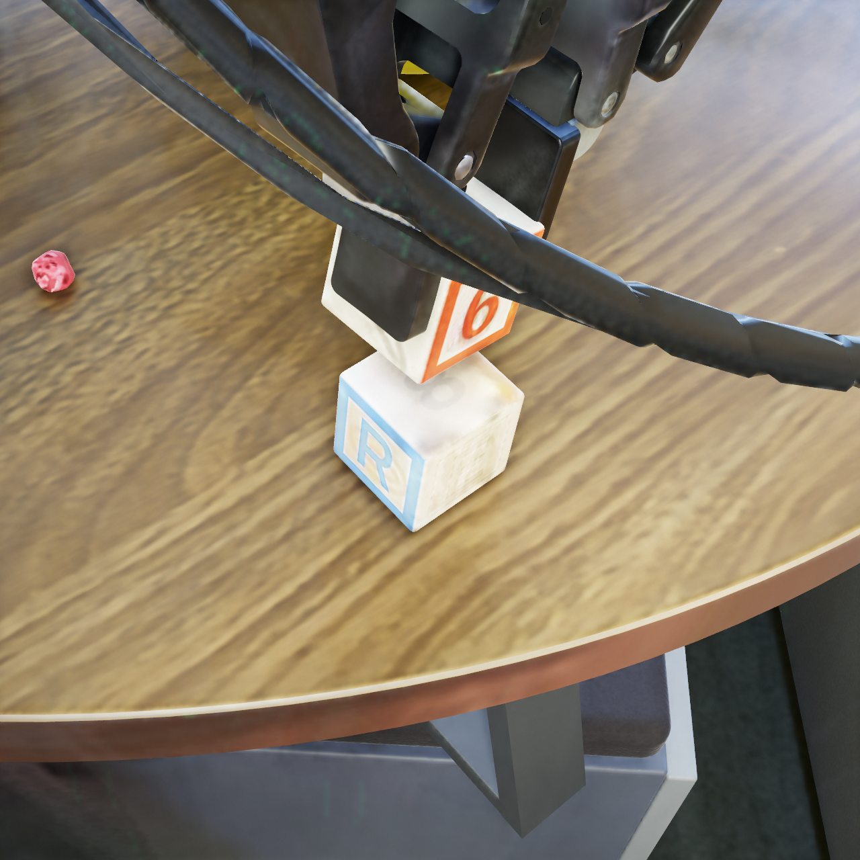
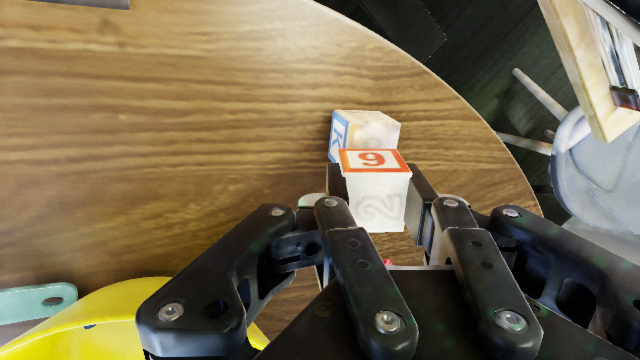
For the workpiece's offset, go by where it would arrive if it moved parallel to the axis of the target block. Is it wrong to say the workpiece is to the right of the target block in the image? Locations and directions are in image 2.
Yes
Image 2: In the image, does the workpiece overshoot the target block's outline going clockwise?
No.
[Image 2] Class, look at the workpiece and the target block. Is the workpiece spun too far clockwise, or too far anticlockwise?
anticlockwise
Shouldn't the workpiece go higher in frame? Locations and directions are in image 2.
Yes
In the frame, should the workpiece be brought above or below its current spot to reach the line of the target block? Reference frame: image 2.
Above
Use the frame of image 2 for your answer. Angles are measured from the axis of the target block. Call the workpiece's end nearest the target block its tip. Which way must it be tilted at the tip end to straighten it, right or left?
left
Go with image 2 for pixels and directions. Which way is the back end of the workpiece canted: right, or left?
It's canted left.
